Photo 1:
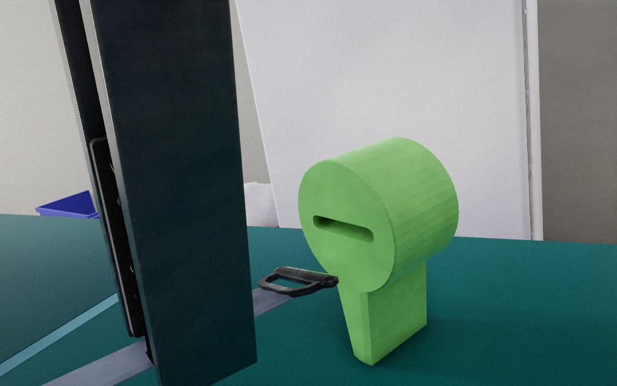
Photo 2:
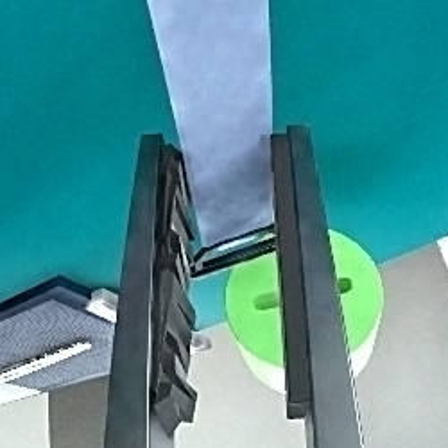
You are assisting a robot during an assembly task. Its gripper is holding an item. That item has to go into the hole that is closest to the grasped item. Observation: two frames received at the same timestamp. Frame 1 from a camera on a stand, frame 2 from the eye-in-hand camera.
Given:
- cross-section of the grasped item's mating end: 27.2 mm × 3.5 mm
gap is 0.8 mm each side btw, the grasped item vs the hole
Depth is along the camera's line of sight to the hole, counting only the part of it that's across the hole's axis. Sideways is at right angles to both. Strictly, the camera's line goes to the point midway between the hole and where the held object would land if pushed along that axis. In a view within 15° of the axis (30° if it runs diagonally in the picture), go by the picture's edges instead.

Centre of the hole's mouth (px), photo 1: [341, 228]
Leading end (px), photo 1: [310, 273]
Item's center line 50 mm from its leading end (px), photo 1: [122, 365]
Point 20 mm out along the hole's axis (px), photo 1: [292, 251]
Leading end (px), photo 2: [241, 261]
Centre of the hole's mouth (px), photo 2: [303, 293]
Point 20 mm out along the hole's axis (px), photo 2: [299, 262]
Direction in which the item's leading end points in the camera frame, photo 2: [0.08, 0.56, 0.82]
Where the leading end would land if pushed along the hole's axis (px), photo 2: [253, 300]
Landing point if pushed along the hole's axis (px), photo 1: [373, 239]
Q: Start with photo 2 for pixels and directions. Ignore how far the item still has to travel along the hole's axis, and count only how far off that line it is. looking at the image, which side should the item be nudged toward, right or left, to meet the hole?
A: right
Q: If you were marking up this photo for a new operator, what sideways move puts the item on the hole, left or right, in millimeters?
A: Right, 14.1 mm
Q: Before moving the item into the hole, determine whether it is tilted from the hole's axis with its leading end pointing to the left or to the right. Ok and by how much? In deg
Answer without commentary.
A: Left, 2°
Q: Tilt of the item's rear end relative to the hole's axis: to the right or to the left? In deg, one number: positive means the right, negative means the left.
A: 2
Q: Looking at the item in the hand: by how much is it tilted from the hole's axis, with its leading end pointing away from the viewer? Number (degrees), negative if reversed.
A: 1
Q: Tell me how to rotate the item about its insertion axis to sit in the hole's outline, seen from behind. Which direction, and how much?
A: Clockwise, 10 degrees
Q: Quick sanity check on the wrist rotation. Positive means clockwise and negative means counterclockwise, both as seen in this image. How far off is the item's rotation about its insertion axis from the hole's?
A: -10°
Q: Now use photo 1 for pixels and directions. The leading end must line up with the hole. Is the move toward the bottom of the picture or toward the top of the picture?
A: Up
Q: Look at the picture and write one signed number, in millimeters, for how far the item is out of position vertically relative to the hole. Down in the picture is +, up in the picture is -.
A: +7.7 mm
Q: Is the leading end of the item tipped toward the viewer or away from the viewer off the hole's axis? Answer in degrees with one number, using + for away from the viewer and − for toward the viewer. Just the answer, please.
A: -1
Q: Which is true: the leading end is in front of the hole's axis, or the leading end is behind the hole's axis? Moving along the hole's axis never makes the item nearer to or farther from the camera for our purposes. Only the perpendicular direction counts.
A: In front
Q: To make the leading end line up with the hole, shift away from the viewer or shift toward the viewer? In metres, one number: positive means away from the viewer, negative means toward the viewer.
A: 0.0118
